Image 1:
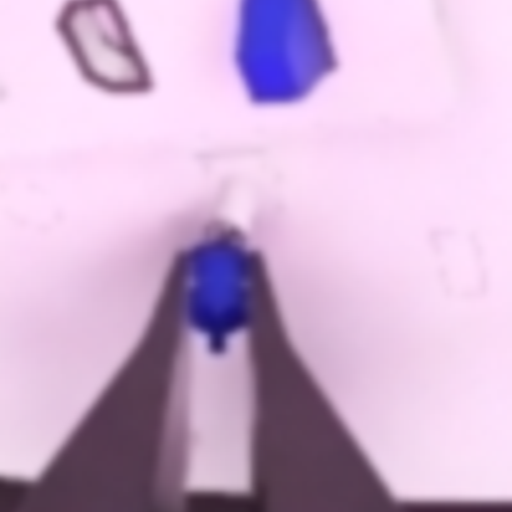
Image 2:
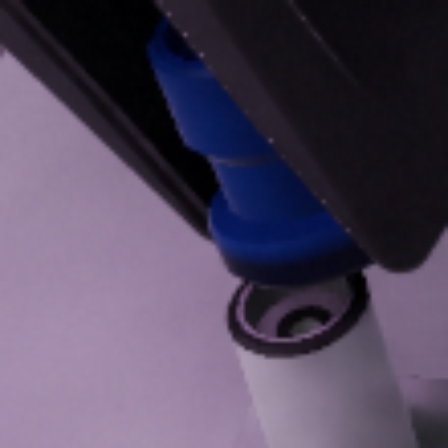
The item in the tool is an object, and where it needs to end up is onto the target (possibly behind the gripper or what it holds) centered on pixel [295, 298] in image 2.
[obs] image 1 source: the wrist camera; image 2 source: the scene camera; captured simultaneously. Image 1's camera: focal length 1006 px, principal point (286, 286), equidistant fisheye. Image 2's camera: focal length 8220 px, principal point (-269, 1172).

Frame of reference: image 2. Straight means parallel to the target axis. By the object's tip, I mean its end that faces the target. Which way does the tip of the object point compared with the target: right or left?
Right
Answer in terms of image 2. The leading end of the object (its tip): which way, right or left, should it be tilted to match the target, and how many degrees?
Left, 4°
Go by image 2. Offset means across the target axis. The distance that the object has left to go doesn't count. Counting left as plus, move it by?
3.5 mm
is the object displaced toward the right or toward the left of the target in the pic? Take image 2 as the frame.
toward the right
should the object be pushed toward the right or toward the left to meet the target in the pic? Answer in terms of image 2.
toward the left
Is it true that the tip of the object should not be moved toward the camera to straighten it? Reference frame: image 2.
Yes
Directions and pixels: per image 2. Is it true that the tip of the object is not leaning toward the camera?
No
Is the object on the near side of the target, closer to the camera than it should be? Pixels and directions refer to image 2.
No
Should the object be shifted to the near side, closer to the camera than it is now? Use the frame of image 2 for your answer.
Yes
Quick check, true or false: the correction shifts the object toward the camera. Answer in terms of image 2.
True
